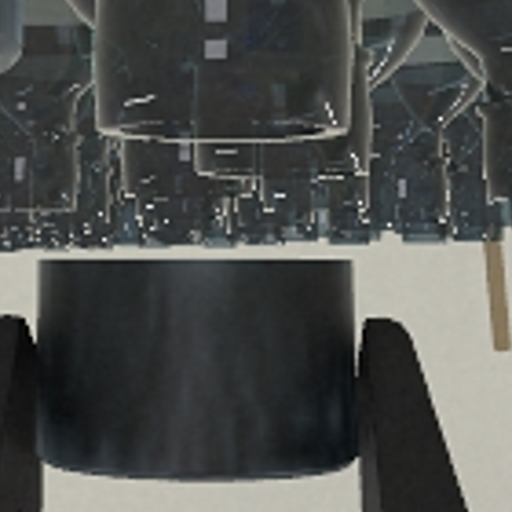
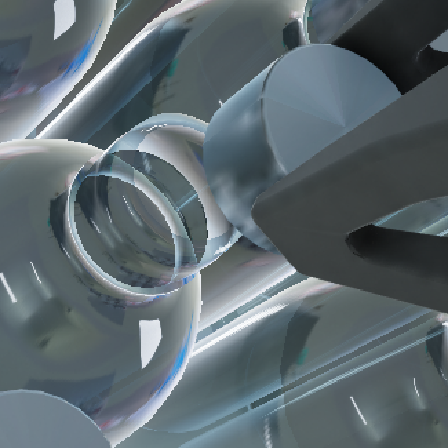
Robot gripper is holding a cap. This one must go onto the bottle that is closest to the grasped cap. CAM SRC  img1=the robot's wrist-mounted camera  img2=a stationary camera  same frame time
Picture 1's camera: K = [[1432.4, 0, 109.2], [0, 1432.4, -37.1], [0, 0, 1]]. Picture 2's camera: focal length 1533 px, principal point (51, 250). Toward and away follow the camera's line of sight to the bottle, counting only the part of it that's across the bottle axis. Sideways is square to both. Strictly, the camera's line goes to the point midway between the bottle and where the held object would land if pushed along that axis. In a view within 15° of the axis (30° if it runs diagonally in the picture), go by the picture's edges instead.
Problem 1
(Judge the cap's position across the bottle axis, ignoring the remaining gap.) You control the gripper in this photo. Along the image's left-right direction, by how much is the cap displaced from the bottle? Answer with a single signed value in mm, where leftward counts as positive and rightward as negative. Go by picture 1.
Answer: +2.7 mm

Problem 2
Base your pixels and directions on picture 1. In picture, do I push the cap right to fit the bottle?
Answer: Yes

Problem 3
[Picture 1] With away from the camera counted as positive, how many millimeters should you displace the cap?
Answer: 9.3 mm

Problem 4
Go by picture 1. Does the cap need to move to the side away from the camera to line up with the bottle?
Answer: Yes

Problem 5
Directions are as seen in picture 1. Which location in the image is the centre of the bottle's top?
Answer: (222, 131)

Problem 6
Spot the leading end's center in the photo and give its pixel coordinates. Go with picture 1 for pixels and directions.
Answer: (194, 259)

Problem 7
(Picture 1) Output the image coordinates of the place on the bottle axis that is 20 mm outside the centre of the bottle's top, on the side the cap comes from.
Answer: (224, 343)

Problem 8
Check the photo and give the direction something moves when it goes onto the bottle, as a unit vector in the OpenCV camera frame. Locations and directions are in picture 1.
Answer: [0.01, -0.98, 0.21]

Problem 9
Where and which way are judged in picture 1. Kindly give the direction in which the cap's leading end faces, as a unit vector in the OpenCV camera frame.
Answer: [0.00, -0.98, 0.21]

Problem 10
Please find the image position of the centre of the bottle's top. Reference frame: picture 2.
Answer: (188, 182)

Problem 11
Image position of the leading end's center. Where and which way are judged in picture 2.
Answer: (281, 173)

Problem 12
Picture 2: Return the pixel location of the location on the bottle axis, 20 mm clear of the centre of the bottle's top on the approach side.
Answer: (254, 129)

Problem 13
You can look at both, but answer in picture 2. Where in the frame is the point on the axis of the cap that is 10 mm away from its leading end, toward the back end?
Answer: (318, 147)

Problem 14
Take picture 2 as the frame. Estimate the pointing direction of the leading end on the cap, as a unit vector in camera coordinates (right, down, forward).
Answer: [-0.42, 0.35, 0.84]

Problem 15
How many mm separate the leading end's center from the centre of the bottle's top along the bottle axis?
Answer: 12.3 mm

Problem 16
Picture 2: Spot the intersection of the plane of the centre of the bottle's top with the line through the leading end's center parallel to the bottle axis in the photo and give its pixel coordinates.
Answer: (240, 203)

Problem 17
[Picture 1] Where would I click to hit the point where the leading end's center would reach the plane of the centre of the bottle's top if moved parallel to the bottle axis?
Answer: (193, 122)

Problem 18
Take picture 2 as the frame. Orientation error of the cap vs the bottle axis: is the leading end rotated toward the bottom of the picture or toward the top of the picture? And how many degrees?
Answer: 0.3° up
